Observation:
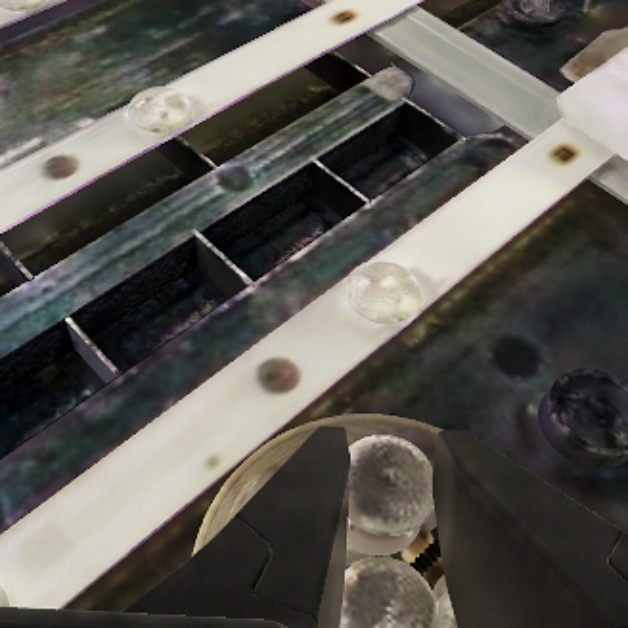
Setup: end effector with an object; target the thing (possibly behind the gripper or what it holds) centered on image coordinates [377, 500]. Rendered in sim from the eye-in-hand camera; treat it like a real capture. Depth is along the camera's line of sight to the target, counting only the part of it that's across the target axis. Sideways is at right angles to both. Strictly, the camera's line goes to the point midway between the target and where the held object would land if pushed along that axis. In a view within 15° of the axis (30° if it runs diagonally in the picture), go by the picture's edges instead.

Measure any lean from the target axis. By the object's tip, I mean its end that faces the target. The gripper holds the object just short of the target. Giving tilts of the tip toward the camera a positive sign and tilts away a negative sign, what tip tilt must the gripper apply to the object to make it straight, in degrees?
+6°

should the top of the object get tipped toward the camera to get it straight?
no
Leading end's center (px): (384, 485)
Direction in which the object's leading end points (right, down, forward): [0.01, 0.50, 0.86]
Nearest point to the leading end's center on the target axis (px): (384, 485)
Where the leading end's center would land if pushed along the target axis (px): (378, 500)
